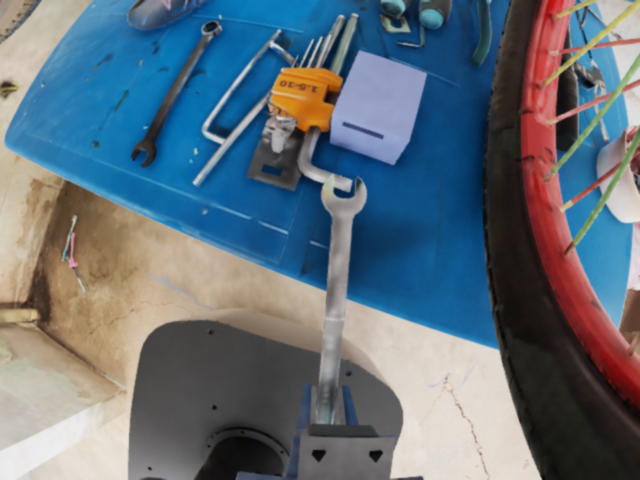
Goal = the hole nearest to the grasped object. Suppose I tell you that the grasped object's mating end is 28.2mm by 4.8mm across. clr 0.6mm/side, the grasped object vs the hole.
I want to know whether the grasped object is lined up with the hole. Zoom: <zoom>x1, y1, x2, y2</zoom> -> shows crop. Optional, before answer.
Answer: <zoom>200, 80, 470, 350</zoom>
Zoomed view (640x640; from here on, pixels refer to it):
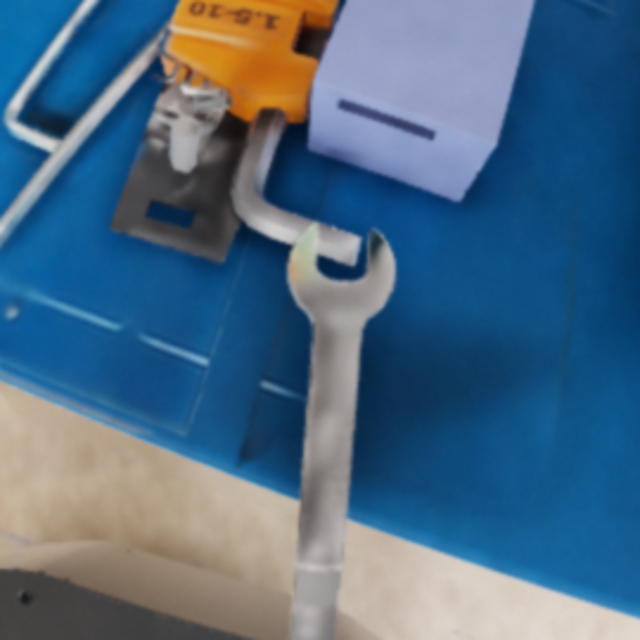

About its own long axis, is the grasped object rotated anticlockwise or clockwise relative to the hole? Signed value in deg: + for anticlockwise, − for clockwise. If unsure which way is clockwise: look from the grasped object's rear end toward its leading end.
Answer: -2

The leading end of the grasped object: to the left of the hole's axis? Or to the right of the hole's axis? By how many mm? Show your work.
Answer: Leading end at (344, 226), hole at (385, 119)
Gap along the axis ≈ 36.4 mm
Pushed straight in, it lands at (384, 114)
Its miss has a component of 2.4 px to the left
Scale that way ≈ 3.56 px/mm
Offset = 2.4 / 3.56 = 0.7 mm
So: 0.7 mm left

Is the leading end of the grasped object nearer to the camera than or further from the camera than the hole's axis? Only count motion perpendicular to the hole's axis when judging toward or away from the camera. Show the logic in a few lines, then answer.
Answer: Leading end at (344, 226), hole at (385, 119)
Gap along the axis ≈ 36.4 mm
Pushed straight in, it lands at (384, 114)
Its miss has a component of 3.9 px nearer to the camera
Scale that way ≈ 1.71 px/mm
Offset = 3.9 / 1.71 = 2.3 mm
So: Nearer

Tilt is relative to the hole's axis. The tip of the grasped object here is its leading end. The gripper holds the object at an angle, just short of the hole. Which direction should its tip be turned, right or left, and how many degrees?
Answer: Right, 15 degrees

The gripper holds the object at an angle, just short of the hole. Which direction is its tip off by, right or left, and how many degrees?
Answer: Left, 15 degrees

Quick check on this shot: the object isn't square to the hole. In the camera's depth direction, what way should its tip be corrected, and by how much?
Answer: Away from the camera, 3°

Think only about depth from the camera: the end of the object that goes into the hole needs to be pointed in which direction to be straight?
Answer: Away from the camera
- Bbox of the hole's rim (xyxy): [335, 97, 436, 140]
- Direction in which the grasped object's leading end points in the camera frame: [0.08, -0.99, 0.08]
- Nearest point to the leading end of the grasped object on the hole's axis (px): (345, 230)
